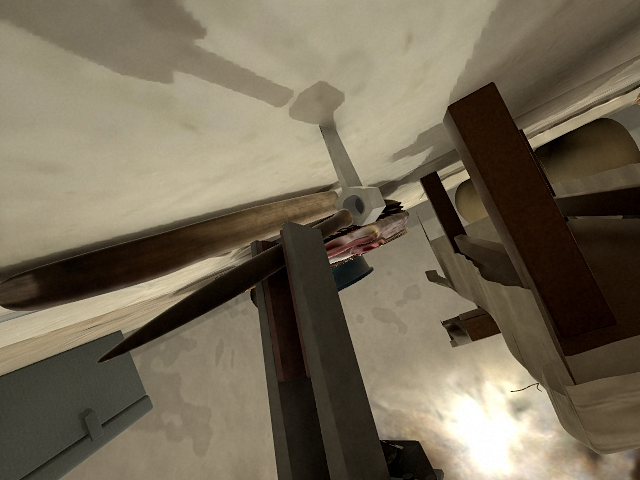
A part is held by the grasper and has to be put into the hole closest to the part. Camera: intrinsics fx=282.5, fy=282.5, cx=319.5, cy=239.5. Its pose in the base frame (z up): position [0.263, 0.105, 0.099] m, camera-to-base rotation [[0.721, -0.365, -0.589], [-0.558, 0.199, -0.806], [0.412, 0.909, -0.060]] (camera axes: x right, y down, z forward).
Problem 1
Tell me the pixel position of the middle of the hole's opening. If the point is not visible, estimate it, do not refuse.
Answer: [353, 206]

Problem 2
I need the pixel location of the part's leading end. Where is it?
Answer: [345, 217]

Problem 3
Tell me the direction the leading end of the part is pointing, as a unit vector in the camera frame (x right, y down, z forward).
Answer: [0.47, -0.30, 0.83]

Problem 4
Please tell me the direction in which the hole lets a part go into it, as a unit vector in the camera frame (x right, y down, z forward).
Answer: [0.53, -0.18, 0.83]

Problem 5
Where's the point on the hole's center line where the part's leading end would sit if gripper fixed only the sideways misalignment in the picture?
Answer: [347, 207]

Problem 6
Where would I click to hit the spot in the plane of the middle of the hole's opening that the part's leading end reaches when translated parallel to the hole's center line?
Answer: [350, 216]

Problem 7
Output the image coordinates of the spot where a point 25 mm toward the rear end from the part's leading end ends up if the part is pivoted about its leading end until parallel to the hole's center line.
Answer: [323, 223]

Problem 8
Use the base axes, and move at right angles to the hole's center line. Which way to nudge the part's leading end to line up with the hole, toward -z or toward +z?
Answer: -z

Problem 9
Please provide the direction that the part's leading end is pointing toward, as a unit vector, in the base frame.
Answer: [-0.04, -0.99, -0.13]

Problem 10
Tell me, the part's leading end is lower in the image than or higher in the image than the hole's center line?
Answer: Lower

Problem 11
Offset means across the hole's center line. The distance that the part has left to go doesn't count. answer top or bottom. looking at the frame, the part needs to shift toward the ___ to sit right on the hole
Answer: top

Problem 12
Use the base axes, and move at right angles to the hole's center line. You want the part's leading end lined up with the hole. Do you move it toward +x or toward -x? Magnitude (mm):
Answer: 4.4 mm +x

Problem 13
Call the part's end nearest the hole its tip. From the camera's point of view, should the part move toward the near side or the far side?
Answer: Toward the near side.

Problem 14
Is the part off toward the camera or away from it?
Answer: away

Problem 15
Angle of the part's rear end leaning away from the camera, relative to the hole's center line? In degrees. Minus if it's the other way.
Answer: -2

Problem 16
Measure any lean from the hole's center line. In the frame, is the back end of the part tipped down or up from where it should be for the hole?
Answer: down

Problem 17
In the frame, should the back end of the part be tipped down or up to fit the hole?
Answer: up

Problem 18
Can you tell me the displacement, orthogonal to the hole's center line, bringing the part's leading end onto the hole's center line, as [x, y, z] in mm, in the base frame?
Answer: [4.4, -0.2, -4.6]
